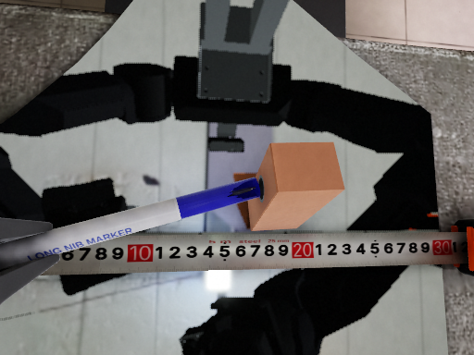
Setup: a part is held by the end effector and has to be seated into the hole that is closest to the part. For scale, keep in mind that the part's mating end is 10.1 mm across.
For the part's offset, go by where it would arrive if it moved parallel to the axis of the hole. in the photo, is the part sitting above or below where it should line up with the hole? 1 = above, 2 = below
1
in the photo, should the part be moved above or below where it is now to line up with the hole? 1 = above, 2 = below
2
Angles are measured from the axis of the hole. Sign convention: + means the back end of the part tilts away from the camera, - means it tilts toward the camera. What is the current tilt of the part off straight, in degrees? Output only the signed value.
-6
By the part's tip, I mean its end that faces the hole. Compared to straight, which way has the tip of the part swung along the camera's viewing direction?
Away from the camera
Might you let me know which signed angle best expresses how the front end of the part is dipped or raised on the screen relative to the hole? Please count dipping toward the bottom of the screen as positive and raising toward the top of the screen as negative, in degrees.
-13°
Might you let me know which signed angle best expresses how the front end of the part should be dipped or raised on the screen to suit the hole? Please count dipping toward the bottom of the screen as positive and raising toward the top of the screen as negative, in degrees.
+13°
